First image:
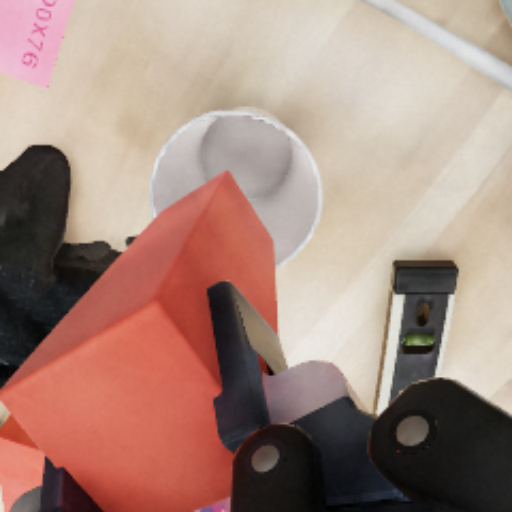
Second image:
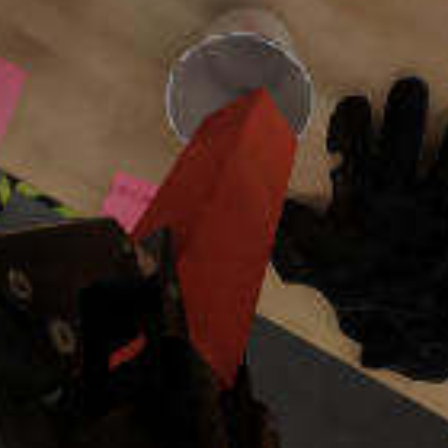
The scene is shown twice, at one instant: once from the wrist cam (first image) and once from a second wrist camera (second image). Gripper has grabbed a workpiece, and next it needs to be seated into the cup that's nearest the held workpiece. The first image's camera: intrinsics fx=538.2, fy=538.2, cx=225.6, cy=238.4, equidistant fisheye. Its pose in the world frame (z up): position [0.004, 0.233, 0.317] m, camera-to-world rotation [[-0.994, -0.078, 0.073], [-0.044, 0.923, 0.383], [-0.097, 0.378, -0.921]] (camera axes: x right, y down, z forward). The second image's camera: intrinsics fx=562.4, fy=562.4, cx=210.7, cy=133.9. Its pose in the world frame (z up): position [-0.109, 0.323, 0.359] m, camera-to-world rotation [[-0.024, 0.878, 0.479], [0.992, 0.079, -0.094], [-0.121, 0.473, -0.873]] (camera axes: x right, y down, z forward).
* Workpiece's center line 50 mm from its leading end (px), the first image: [203, 261]
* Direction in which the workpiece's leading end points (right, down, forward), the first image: [0.07, -0.25, 0.97]
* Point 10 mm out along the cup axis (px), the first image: [231, 205]
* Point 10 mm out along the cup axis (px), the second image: [236, 113]
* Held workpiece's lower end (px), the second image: [251, 129]
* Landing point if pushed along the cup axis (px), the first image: [220, 214]
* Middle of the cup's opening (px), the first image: [233, 198]
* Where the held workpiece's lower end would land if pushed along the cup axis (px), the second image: [253, 115]
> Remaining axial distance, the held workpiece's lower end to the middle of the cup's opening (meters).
Can't tell exactly at this size: roughly 0.0000 to 0.0250 m. A closer look would settle it.
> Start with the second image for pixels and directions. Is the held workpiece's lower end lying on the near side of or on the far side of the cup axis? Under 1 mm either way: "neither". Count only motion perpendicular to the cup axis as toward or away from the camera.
Far side
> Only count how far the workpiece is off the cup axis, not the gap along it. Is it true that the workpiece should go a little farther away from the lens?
No
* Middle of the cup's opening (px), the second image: [238, 105]
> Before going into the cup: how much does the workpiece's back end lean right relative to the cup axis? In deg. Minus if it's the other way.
-7.8
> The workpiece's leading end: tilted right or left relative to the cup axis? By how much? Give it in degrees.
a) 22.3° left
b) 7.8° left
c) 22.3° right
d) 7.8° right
d
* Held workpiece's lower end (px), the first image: [216, 227]
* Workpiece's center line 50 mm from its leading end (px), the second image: [229, 179]
